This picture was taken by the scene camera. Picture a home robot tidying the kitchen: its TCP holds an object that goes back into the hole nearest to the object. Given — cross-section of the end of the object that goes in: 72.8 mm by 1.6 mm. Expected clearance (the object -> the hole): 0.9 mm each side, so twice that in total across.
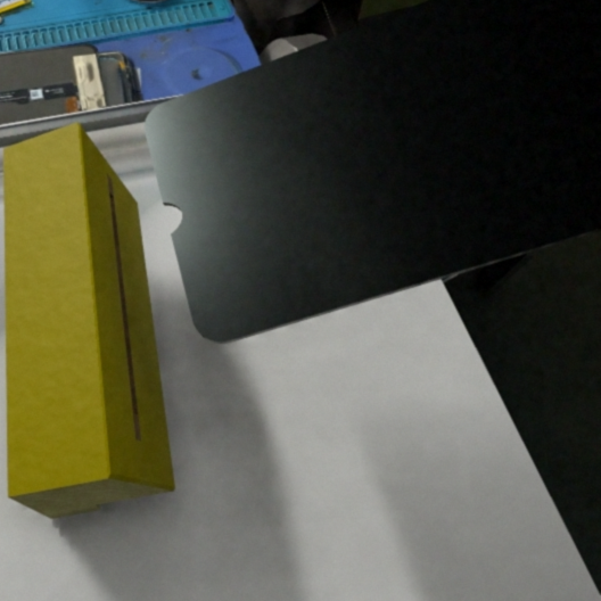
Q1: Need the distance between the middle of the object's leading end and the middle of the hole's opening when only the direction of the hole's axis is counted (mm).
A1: 24.8
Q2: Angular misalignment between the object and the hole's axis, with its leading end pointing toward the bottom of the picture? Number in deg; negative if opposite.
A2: +3
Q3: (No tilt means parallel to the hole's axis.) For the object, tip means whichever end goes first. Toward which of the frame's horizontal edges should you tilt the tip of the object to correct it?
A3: Toward the top edge
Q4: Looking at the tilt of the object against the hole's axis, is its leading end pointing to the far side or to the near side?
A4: near side
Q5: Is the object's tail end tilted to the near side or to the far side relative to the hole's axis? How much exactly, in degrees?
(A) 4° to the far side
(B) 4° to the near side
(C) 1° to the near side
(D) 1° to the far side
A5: A
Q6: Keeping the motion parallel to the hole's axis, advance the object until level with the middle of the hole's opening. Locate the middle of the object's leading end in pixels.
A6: [80, 245]
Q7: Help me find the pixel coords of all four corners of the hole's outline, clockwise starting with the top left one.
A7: [109, 191], [113, 197], [137, 415], [133, 413]
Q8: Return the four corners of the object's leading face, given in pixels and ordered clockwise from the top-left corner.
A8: [141, 119], [143, 123], [198, 339], [196, 337]
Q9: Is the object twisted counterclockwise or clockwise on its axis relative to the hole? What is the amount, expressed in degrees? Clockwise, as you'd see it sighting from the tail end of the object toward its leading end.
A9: 1° counterclockwise
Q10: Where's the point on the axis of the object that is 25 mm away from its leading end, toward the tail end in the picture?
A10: [261, 187]
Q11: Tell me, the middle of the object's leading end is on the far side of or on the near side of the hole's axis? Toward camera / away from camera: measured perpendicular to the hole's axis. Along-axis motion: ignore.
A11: near side
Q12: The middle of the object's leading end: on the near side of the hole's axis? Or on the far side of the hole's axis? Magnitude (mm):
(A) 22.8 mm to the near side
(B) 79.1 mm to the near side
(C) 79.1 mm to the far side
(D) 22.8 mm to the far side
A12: A
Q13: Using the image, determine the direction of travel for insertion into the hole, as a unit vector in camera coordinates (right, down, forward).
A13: [-0.94, 0.25, 0.24]
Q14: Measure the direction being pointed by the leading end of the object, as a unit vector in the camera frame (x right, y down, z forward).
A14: [-0.94, 0.31, 0.17]
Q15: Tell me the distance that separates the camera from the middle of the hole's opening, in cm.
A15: 17.7 cm
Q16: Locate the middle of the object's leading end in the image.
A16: [167, 219]
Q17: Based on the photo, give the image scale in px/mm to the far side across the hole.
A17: 1.0
